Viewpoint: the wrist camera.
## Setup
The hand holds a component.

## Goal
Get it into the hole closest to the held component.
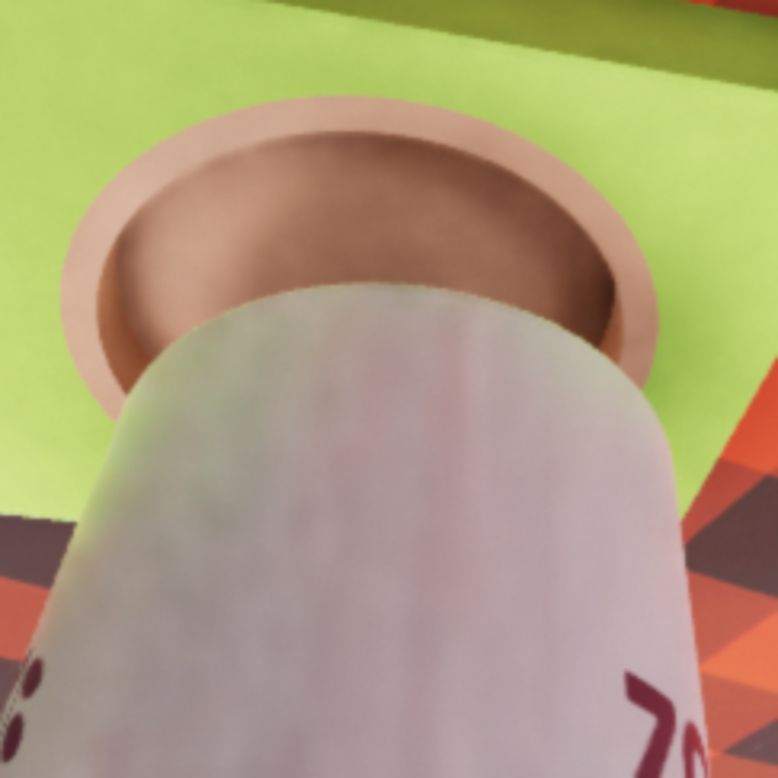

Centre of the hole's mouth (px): (363, 350)
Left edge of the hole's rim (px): (91, 330)
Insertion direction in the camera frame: [-0.01, -0.62, 0.78]
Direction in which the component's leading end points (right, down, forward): [0.04, -0.64, 0.77]
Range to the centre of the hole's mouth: 16.0 cm
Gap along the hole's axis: 18.0 mm
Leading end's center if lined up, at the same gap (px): (353, 440)
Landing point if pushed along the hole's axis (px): (403, 378)
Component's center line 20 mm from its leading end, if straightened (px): (389, 593)
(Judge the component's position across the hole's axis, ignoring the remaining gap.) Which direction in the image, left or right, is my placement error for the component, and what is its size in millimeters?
Right, 6.9 mm
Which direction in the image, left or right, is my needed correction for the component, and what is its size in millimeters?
Left, 6.9 mm
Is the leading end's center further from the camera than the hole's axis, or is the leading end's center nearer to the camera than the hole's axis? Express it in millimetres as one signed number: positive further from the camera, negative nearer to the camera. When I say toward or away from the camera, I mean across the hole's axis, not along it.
6.2
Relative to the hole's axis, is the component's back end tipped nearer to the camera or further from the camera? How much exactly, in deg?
Further, 1°
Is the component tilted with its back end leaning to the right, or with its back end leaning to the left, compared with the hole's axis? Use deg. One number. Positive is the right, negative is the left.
-2
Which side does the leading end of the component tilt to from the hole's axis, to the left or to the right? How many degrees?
Right, 2°
